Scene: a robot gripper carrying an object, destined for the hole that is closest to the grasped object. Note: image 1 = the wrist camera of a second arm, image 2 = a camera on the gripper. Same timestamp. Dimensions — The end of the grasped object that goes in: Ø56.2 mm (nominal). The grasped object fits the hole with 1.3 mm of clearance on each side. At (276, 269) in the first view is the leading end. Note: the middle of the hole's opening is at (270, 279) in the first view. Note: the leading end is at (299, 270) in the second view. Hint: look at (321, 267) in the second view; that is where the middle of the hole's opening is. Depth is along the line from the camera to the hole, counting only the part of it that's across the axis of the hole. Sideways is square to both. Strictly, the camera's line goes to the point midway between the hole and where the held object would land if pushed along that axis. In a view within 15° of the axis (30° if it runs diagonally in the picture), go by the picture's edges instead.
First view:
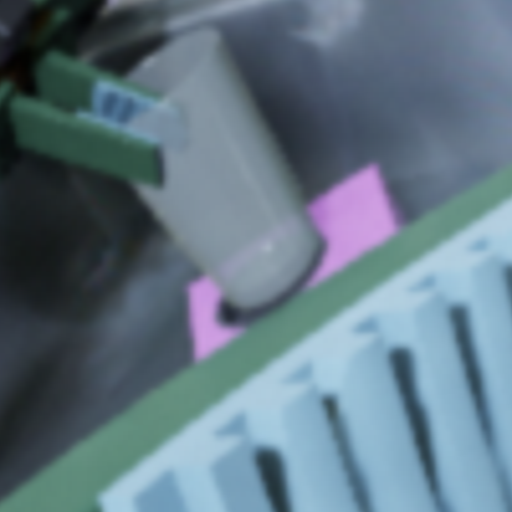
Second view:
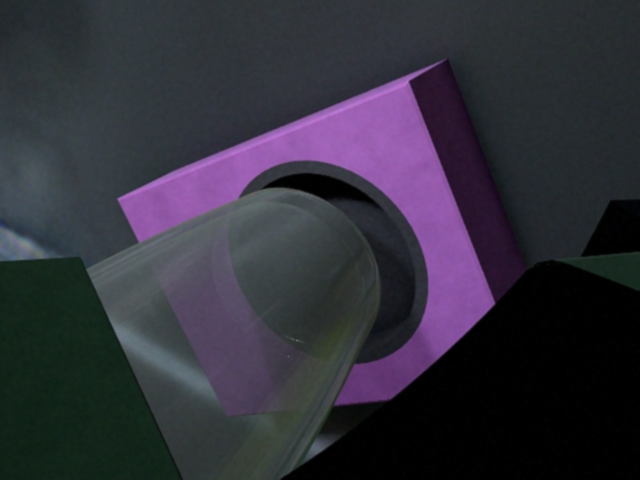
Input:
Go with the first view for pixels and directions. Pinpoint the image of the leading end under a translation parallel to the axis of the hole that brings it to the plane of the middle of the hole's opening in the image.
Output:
(280, 274)
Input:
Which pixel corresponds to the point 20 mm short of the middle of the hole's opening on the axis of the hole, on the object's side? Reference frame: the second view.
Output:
(288, 298)
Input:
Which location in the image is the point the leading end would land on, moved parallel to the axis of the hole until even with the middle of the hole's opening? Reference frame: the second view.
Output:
(304, 265)
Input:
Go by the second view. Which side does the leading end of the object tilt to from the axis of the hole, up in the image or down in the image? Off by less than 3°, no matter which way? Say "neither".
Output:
neither
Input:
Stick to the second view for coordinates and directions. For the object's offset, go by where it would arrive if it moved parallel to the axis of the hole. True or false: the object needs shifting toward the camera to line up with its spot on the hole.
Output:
True
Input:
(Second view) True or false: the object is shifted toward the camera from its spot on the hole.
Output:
False
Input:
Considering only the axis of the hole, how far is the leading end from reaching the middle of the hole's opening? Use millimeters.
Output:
3.4 mm
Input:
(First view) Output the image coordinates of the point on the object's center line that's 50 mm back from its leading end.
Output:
(222, 186)
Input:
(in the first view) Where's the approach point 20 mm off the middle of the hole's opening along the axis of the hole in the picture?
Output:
(250, 246)
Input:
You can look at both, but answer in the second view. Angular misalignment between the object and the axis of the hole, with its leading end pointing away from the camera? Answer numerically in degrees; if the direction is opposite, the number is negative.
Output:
1.4
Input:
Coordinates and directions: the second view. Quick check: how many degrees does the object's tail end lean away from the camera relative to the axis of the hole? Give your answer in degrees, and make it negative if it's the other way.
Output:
-1.4
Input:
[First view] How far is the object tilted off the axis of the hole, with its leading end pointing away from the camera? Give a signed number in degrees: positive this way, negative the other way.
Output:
-1.0
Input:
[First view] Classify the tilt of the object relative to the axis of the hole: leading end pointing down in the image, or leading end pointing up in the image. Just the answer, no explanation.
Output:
up
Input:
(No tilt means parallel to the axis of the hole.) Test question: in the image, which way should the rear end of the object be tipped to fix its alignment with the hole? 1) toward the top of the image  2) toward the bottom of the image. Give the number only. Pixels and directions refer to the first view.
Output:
1
